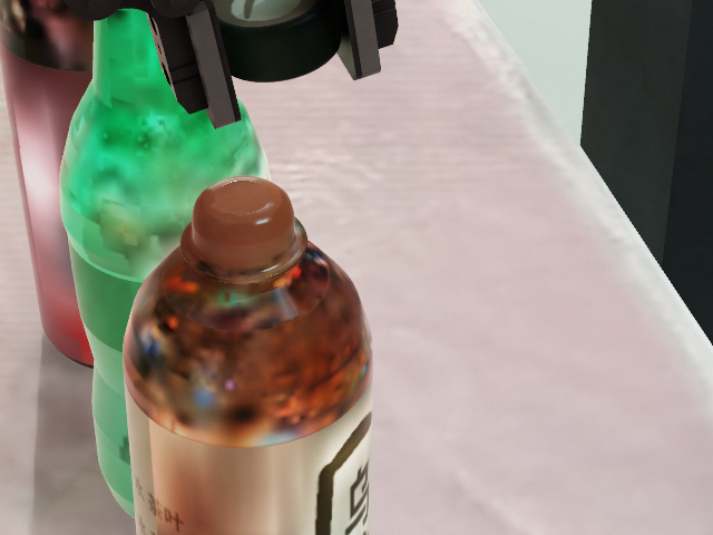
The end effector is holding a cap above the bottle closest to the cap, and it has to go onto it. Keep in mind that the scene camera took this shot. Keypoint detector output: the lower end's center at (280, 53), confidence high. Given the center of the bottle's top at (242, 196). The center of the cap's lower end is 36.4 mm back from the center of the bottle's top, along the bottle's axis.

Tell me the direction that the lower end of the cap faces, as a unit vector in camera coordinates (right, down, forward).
[0.17, 0.78, 0.60]

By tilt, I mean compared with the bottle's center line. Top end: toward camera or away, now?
away

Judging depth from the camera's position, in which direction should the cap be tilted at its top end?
Toward the camera's position

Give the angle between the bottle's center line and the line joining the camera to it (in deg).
52

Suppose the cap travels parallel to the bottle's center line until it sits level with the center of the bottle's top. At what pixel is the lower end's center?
(283, 171)

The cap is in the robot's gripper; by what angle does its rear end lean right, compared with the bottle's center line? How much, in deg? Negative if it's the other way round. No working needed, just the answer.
-10

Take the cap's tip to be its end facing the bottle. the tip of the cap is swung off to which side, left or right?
right

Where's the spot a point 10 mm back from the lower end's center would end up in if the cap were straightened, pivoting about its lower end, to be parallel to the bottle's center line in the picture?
(279, 18)

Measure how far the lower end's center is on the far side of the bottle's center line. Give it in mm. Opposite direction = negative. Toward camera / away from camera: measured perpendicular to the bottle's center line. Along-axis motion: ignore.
+10.3

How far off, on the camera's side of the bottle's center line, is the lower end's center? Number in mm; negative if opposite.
-10.3
